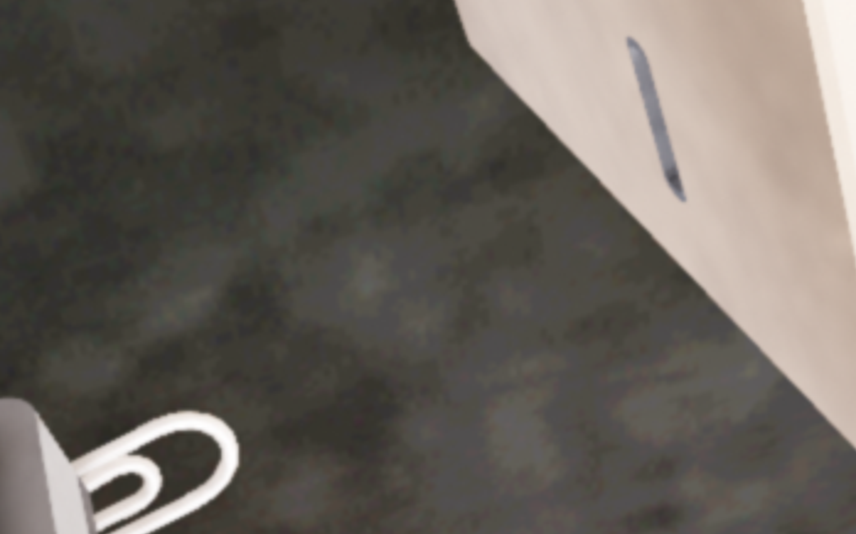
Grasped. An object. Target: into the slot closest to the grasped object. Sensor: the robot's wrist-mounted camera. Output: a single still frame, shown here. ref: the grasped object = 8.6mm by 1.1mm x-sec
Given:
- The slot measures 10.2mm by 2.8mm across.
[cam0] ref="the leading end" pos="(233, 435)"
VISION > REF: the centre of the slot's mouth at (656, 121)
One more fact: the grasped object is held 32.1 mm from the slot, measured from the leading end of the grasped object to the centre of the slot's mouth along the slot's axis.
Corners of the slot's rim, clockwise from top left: (627, 42), (646, 58), (684, 197), (666, 179)
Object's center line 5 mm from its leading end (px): (165, 470)
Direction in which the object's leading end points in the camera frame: [0.89, -0.46, -0.07]
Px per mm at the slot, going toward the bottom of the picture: 16.2
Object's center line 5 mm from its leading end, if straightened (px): (164, 468)
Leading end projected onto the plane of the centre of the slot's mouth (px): (699, 209)
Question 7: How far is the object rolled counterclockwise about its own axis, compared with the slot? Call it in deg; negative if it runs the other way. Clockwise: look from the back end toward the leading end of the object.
-9
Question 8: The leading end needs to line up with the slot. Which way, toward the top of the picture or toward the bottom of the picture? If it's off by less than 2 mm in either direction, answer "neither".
Up
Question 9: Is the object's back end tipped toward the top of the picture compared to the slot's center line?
No
